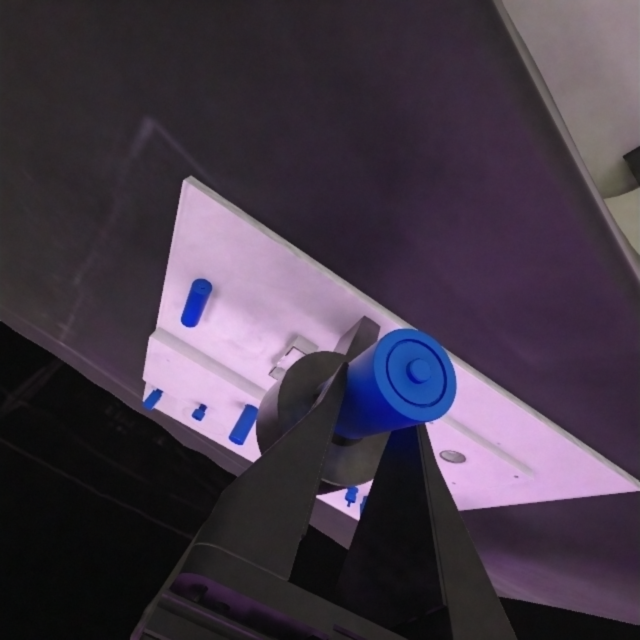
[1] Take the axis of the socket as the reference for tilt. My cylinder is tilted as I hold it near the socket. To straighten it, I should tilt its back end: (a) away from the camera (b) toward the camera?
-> a
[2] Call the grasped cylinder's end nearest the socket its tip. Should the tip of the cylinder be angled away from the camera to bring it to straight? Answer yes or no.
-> no
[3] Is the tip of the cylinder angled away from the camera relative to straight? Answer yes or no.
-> yes
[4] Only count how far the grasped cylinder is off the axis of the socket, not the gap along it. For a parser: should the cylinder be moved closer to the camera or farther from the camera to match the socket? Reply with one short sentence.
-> It should be moved closer to the camera.
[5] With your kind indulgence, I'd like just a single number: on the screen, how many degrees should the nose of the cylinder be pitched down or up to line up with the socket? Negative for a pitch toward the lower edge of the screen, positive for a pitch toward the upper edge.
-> -2°
